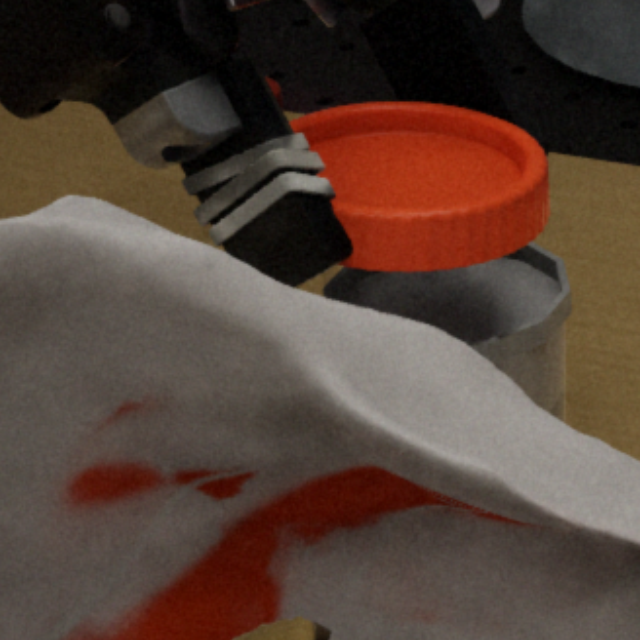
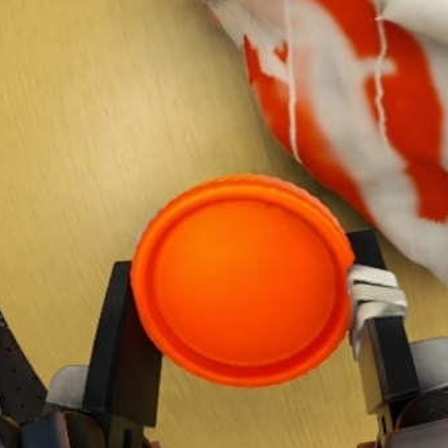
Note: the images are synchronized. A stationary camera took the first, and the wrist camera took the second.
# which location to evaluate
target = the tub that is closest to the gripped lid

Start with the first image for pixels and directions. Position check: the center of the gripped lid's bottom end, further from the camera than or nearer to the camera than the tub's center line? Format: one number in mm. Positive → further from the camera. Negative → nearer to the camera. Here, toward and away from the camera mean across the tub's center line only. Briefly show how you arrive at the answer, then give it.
The first image: leading end at x=401, y=209, tub at x=445, y=288
The second image: leading end at x=245, y=281, tub at x=202, y=268
Let g be the gap along the axis, d the offset away from the first image's camera, and s the offset to the right in the first image
s ≈ -6.3 mm
In the first image it looks 14.5 mm out along the axis: 0.88 g + 0.47 d = 14.5
In the second image it looks 0.3 mm out along the axis: 0.39 g + 0.85 d - 0.34 s = 0.3
Solving: g = 23.4 mm, d = -12.9 mm
Answer: -12.9
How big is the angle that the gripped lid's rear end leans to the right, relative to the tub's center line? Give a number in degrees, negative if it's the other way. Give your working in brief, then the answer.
Leading end at x=401, y=209
10 mm back along its center line: x=402, y=156
If it were straight, that would be at x=395, y=157
The difference has a component of 6.5 px to the right
At about 5.8 px/mm, that's 6.5 / 5.8 = 1.1 mm
Its rear end leans asin(1.1 / 10) = 6° that way, so its leading end points to the left
Answer: 6
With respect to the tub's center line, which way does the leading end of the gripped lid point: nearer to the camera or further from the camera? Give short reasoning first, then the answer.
If it were straight, the gripped lid would be seen about 63° from end-on
It's seen about 66° from end-on
Its rear end leans 66 - 63 = 3° further from the camera, so its leading end points nearer to the camera
Answer: nearer
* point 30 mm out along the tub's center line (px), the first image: x=430, y=139
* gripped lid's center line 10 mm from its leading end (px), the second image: x=240, y=298
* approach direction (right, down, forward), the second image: [0.01, -0.06, 1.00]
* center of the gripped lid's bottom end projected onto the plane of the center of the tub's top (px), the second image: x=244, y=250
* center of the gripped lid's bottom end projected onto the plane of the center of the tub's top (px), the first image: x=414, y=326
